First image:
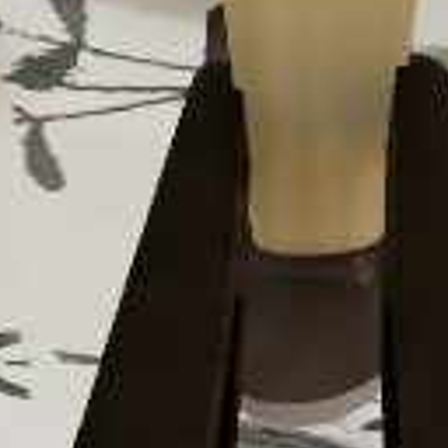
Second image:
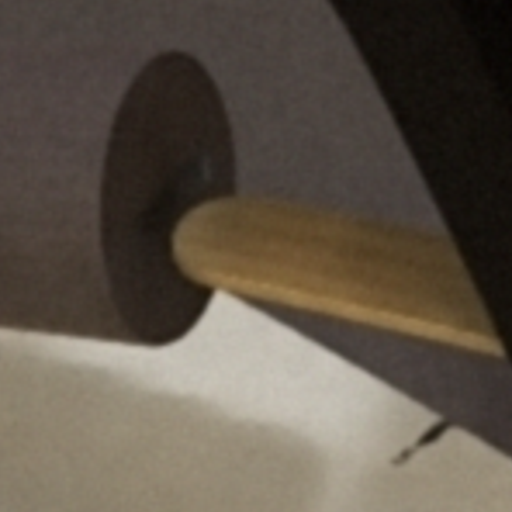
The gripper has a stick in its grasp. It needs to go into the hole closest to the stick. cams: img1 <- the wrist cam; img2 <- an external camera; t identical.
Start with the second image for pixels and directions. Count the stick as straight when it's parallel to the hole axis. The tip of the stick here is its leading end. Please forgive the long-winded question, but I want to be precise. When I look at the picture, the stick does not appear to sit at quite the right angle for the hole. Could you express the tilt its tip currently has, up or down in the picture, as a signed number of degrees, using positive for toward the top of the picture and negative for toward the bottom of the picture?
+6°

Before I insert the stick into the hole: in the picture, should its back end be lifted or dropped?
Lifted

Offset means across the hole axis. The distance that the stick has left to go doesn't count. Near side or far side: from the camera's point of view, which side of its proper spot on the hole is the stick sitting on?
Near side

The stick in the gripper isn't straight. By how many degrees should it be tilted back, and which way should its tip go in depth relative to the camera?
3°, tip away from the camera

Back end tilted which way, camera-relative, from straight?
Away from the camera.

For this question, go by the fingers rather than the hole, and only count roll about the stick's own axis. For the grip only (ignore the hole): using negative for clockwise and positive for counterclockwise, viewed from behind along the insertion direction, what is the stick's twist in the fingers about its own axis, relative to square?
6°

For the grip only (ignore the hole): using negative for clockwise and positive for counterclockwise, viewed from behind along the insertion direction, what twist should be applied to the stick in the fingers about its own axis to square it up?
-6°

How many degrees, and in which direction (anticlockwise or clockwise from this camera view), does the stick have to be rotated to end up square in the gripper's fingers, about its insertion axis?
6°, clockwise

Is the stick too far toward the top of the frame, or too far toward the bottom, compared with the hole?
Too far toward the bottom

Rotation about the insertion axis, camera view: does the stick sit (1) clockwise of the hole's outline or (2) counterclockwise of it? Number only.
2

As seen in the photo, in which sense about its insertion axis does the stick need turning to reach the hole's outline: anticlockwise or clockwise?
clockwise
